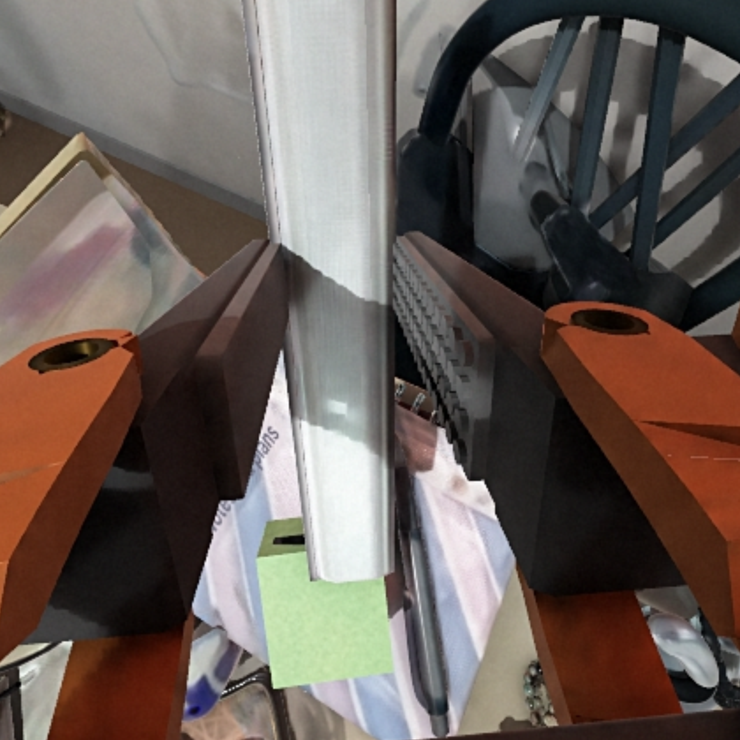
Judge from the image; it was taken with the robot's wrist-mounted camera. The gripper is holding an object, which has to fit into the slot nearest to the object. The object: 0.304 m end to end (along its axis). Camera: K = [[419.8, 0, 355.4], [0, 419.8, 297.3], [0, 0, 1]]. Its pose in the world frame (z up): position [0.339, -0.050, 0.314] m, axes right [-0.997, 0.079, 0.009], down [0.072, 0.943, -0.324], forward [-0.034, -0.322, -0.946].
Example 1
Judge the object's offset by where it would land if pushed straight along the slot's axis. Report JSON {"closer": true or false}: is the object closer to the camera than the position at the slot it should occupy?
{"closer": true}
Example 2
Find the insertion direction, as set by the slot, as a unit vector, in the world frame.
[-0.03, 0.92, -0.40]
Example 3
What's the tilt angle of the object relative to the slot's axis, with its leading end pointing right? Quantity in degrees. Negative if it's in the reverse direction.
-1
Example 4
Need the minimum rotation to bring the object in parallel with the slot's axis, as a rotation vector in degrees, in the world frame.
[19, 2, 3]
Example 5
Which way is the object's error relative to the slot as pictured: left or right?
Right
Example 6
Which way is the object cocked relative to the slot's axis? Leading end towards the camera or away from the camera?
away
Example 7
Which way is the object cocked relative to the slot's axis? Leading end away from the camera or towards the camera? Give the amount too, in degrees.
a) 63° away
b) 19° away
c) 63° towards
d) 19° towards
b
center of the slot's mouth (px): (318, 537)
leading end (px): (352, 577)
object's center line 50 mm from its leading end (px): (346, 474)
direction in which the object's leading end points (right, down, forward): [0.03, 0.92, 0.40]
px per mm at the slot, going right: 2.3
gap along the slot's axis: 3 mm
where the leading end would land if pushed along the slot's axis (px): (353, 584)
